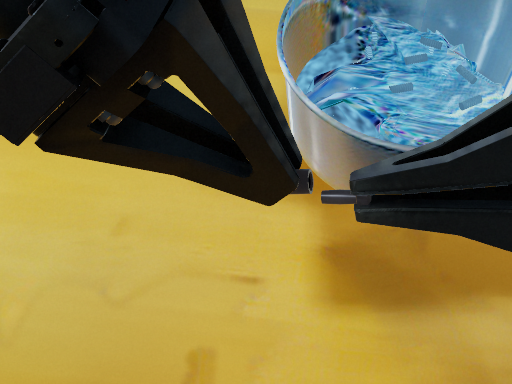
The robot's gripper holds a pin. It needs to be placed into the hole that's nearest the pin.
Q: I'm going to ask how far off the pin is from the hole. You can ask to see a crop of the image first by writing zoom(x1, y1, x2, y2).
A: zoom(290, 160, 390, 260)
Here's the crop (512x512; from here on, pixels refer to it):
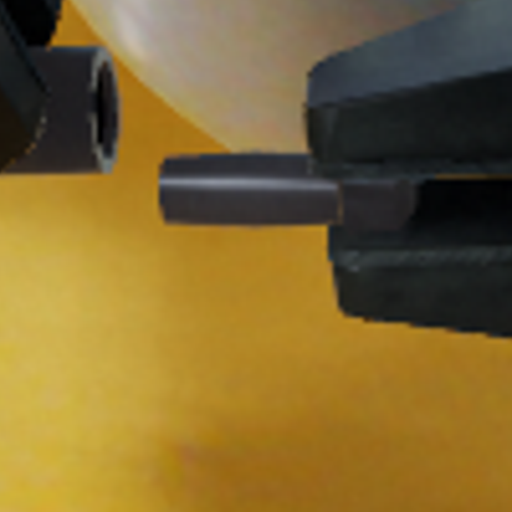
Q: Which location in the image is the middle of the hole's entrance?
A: [105, 109]
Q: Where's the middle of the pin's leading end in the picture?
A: [167, 190]
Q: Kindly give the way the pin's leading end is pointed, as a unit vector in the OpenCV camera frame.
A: [-0.94, 0.01, 0.35]
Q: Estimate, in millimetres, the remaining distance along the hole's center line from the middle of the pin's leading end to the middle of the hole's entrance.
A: 3.5 mm
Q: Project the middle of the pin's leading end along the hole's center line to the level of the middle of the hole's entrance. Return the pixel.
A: [116, 192]
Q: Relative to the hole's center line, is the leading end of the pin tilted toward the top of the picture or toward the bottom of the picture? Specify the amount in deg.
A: 1° up
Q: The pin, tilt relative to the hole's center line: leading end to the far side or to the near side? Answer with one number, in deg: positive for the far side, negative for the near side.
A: 4
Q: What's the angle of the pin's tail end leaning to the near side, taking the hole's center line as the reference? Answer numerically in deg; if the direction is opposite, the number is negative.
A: 4
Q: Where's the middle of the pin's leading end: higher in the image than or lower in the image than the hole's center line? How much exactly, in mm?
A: 5.4 mm lower
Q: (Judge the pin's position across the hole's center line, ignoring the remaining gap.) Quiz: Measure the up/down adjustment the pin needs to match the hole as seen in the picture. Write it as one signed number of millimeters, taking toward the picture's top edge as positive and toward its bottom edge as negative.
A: +5.4 mm
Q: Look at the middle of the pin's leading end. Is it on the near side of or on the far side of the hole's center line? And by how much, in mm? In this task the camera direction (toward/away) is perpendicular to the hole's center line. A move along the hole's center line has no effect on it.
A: 2.4 mm to the far side
